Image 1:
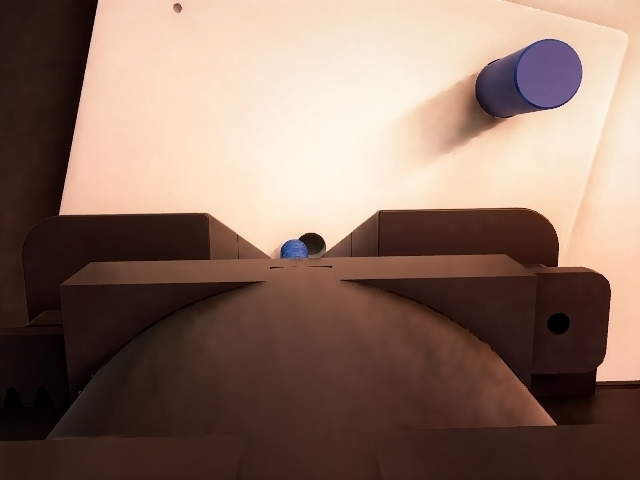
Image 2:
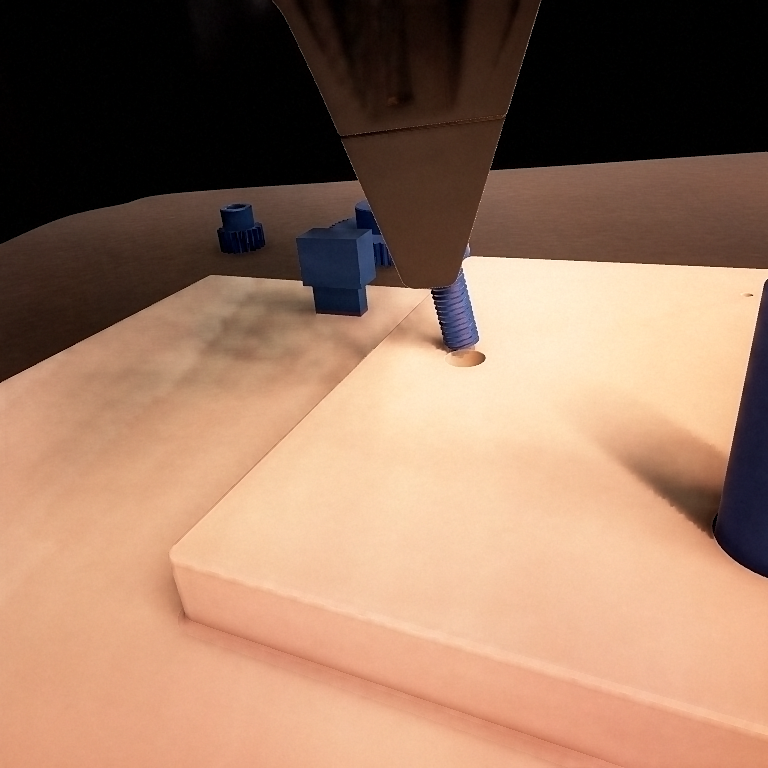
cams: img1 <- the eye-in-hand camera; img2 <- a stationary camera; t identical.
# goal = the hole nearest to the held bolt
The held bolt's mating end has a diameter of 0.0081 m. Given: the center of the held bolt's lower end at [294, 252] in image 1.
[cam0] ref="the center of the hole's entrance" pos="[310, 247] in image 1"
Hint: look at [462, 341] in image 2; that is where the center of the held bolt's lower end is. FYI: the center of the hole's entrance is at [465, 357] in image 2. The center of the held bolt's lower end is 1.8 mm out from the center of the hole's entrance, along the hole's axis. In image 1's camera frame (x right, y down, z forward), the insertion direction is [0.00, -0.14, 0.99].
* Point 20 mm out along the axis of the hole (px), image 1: [309, 259]
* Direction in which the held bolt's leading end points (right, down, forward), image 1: [-0.06, -0.33, 0.94]
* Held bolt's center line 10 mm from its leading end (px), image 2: [452, 302]
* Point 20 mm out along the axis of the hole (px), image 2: [462, 272]
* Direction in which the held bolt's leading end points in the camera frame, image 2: [0.28, 0.84, 0.47]
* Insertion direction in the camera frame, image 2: [0.08, 0.88, 0.46]
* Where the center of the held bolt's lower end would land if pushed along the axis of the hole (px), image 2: [462, 348]
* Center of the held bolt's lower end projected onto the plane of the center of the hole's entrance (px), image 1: [294, 251]

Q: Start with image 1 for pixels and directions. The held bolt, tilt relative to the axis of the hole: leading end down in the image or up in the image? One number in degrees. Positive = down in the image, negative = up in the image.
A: -11

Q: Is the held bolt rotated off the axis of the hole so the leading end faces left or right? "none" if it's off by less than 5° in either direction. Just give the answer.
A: none

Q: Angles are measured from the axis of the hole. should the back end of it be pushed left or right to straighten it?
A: left

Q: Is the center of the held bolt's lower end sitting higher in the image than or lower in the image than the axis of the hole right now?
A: Lower

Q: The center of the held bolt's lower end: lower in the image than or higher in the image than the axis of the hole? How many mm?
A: Lower, 1 mm

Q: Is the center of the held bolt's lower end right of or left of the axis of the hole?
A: Left

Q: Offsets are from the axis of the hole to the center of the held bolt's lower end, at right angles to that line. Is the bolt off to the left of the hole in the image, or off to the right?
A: It's off to the left.

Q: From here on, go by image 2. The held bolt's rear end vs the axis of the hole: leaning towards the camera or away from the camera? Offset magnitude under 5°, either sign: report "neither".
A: neither
